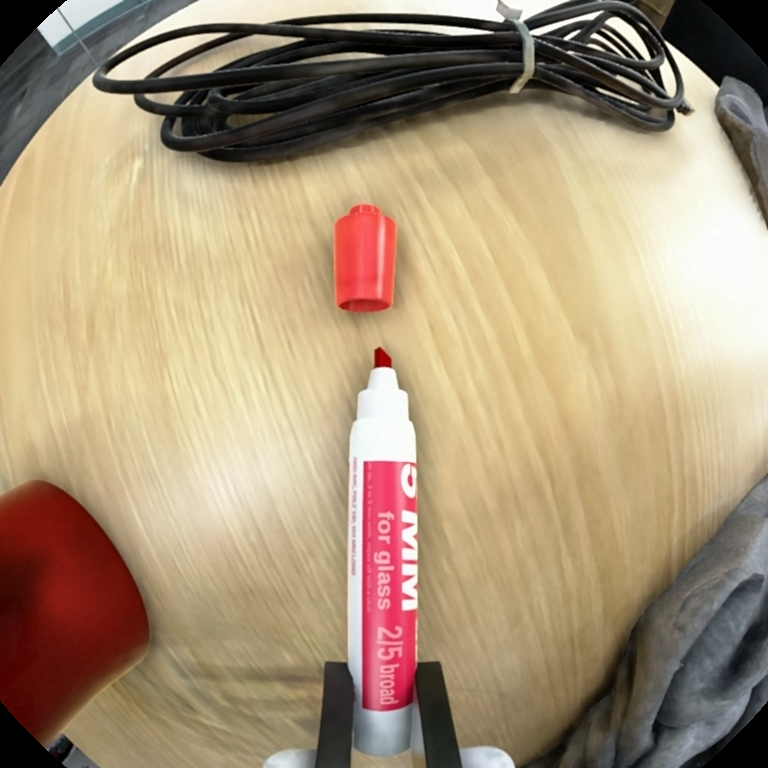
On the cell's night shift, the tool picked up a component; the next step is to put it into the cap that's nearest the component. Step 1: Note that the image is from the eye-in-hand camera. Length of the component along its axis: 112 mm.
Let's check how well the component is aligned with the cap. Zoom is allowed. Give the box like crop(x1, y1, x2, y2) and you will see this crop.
crop(280, 220, 520, 460)
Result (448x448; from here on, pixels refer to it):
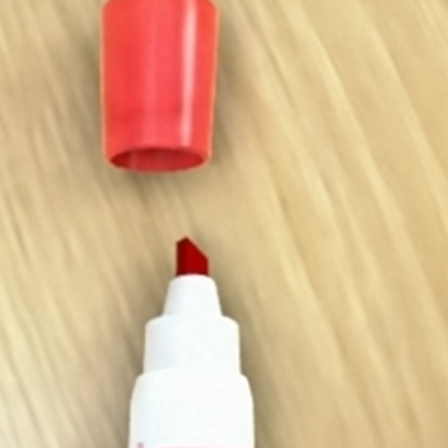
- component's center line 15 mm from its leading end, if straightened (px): [187, 344]
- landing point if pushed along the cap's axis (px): [188, 167]

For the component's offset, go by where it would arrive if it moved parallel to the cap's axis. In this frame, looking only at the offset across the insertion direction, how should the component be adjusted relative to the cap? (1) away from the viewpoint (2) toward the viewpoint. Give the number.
2

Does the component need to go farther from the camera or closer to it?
Closer to the camera, by 4.4 mm.

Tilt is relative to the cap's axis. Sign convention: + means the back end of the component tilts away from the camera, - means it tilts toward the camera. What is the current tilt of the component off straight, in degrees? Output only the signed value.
-16
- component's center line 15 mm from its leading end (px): [187, 340]
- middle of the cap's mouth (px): [156, 160]

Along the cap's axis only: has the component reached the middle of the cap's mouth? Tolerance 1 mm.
no
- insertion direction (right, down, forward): [0.00, -1.00, 0.04]
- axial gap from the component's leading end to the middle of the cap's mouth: 11.0 mm
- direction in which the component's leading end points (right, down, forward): [0.00, -0.95, 0.32]
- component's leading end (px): [188, 240]
